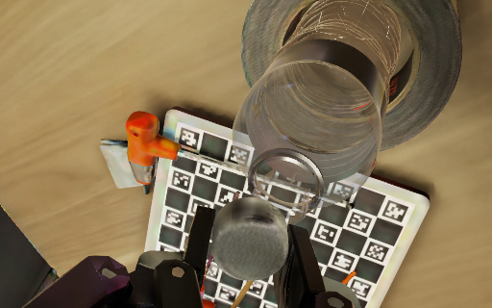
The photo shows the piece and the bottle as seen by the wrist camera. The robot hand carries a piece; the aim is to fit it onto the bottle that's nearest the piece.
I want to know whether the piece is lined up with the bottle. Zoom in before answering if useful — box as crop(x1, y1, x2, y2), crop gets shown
crop(190, 140, 350, 300)
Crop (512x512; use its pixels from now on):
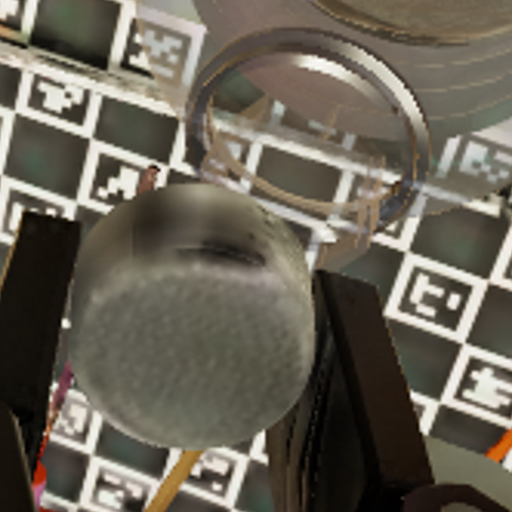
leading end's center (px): (191, 287)
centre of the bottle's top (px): (284, 208)
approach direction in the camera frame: [0.27, -0.47, 0.84]
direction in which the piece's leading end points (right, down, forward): [0.01, -0.47, 0.88]
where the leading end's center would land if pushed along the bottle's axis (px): (232, 198)
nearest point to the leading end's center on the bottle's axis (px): (247, 299)
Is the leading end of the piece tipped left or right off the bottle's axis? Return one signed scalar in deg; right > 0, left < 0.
-14
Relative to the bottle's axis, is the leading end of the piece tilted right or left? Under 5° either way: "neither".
left
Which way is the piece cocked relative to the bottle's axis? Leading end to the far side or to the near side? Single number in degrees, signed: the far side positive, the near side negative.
6
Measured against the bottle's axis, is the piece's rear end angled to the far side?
no
